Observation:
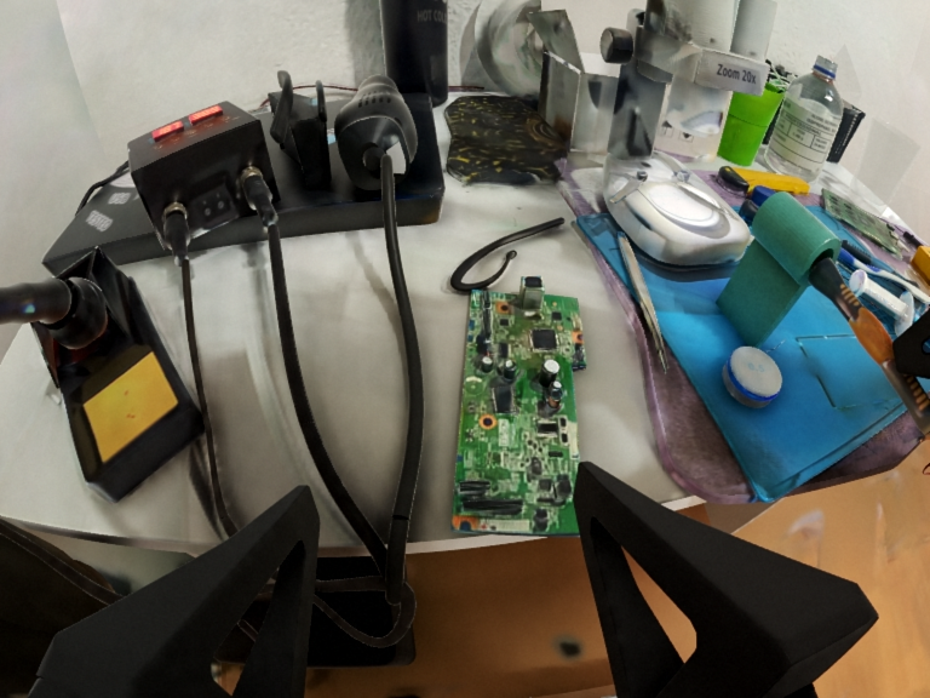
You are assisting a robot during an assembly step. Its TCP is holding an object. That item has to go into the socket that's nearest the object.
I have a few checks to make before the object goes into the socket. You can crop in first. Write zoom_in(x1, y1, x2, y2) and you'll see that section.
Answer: zoom_in(770, 210, 910, 350)
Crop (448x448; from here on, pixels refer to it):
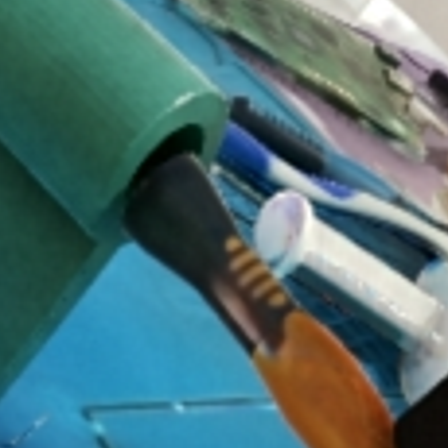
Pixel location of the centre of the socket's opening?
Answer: [163, 172]
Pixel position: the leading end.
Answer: [151, 186]
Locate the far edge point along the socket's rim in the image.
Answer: [179, 188]
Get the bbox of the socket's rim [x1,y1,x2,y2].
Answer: [121, 123, 204, 220]
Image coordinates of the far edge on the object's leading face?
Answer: [163, 198]
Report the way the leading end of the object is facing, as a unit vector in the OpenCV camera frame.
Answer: [-0.25, -0.76, 0.60]
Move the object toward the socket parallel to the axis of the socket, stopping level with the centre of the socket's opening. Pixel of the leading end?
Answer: [149, 183]
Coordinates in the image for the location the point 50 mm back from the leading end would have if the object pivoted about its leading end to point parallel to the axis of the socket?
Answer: [346, 410]
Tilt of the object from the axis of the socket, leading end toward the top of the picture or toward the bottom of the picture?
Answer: Up
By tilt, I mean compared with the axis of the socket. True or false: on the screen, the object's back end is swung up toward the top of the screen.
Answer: False
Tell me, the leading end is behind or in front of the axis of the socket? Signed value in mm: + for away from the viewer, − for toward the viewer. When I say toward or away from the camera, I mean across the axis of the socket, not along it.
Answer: -1.8
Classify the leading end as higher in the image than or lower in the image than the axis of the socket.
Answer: Lower
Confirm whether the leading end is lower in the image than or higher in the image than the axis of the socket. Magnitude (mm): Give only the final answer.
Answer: Lower, 3.2 mm
